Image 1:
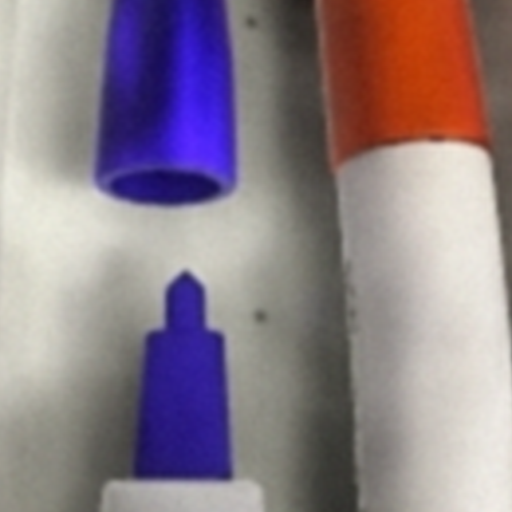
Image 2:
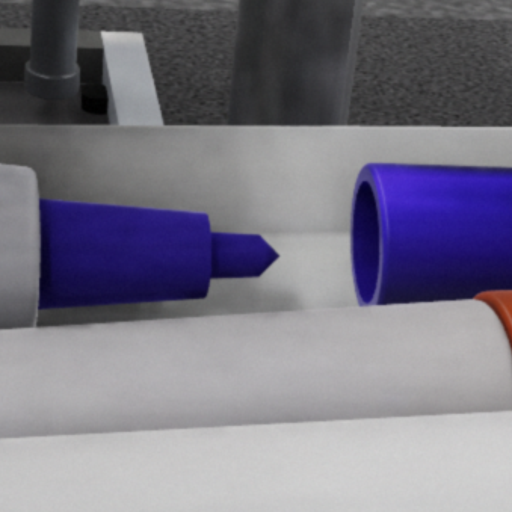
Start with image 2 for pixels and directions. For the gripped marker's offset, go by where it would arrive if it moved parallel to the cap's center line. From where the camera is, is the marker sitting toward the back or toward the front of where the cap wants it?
front
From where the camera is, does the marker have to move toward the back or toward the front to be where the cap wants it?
back
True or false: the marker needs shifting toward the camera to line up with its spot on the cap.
False
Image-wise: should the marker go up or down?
Up
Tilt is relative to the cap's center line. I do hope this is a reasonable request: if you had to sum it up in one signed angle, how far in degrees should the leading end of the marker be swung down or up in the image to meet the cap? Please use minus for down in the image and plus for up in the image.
+1.6°
